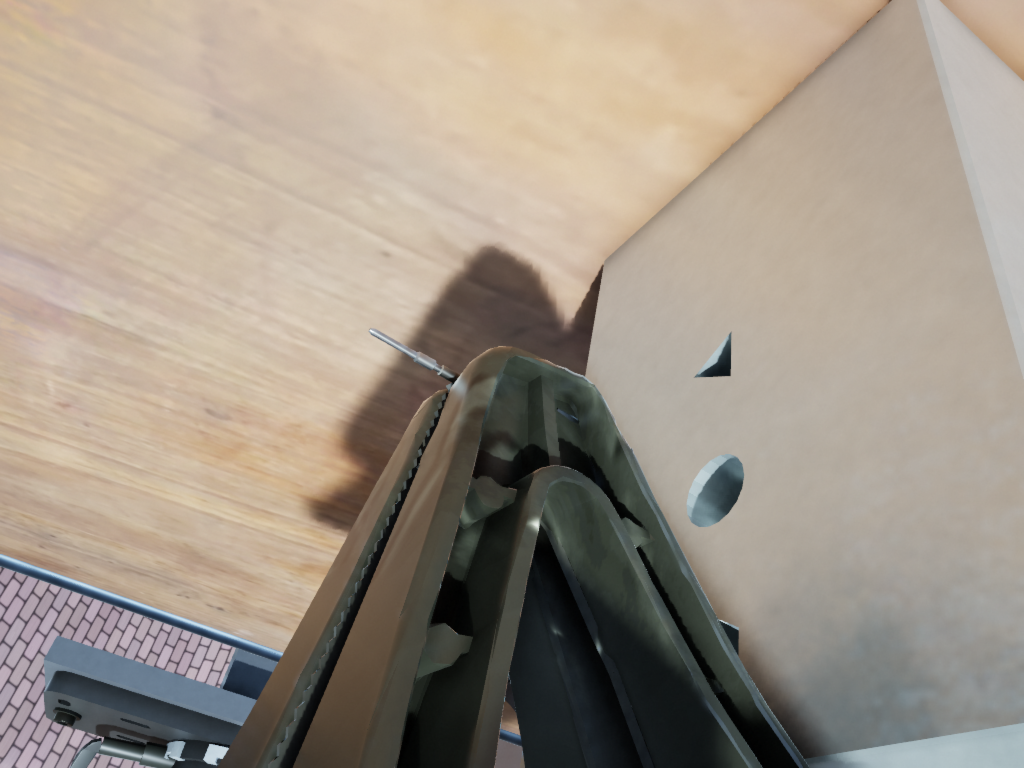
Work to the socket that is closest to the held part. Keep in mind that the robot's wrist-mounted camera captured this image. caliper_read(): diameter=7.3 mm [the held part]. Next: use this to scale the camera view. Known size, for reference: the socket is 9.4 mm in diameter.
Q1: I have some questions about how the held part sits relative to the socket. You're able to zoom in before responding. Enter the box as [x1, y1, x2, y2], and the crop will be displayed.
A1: [370, 200, 920, 750]
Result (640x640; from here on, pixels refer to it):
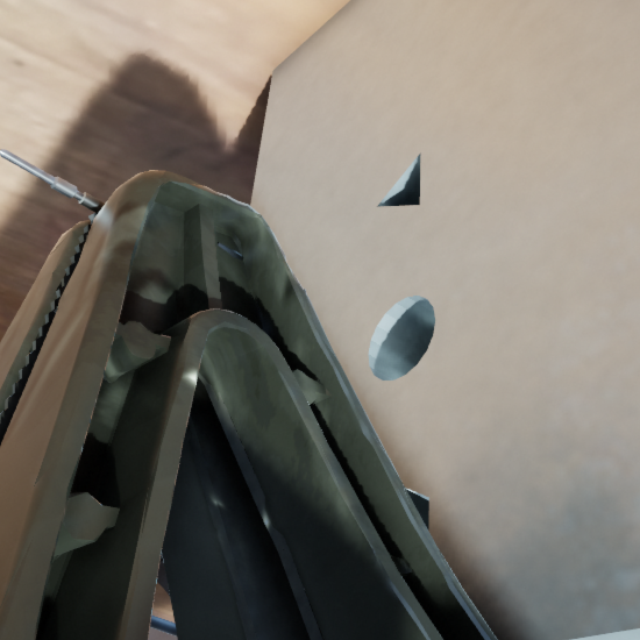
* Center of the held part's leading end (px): (225, 278)
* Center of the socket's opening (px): (400, 337)
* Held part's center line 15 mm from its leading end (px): (86, 200)
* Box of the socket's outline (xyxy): [368, 295, 435, 380]
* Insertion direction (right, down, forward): [0.82, 0.47, 0.33]
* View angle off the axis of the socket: 55°
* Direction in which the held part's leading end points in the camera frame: [0.78, 0.46, 0.42]
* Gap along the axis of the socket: 21.8 mm
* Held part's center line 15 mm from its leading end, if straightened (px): (81, 198)
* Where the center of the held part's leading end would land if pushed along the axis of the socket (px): (407, 380)
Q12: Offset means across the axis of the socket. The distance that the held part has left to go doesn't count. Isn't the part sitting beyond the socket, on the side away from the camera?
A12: No
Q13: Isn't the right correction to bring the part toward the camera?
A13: No
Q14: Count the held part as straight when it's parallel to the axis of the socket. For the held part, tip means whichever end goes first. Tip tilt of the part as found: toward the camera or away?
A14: As found, the tip is tilted 6° away from the camera.
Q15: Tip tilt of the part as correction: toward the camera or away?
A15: As correction, the tip should be tilted 6° toward the camera.
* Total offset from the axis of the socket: 5.4 mm
